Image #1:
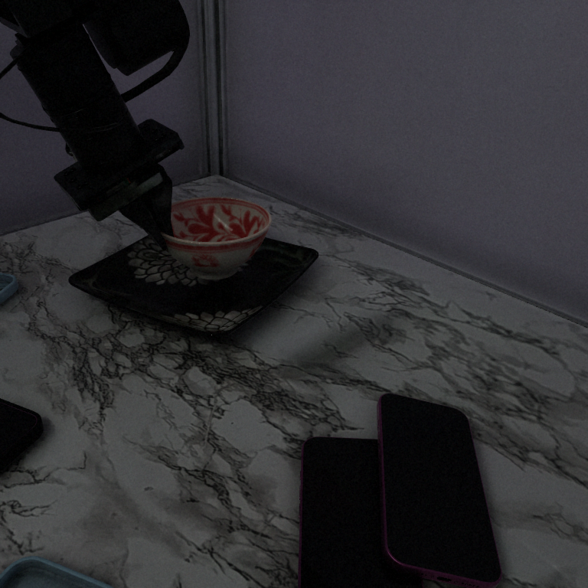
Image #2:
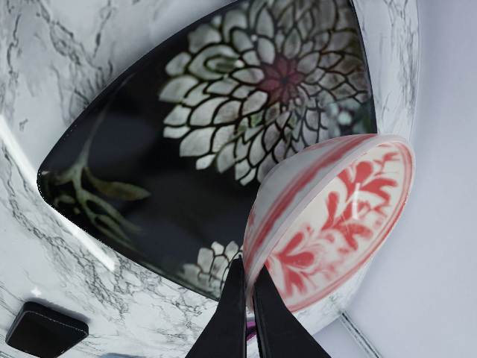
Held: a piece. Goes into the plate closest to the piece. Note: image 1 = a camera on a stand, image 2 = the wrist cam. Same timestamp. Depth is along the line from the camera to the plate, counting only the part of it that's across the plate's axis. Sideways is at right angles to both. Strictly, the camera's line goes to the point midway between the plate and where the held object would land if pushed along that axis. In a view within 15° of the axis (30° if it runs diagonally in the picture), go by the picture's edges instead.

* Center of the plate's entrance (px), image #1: [200, 267]
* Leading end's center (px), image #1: [214, 268]
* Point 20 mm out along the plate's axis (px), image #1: [199, 250]
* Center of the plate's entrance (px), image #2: [274, 180]
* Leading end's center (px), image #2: [288, 189]
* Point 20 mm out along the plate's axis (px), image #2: [293, 198]
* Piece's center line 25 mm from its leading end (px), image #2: [312, 211]
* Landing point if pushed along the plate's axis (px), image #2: [288, 189]
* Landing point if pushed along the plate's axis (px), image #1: [214, 269]
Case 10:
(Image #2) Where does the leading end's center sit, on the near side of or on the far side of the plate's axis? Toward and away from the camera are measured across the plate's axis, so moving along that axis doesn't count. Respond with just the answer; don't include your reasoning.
Far side
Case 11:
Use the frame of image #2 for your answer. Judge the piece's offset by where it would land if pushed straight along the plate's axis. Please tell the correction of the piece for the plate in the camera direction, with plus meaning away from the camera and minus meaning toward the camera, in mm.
-15.0 mm
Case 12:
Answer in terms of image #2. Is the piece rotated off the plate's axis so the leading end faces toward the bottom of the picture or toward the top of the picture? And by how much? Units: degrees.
1 degree down
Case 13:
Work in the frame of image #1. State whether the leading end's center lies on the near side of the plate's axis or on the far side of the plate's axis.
Near side
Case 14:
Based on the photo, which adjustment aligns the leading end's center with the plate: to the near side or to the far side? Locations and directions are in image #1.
Far side
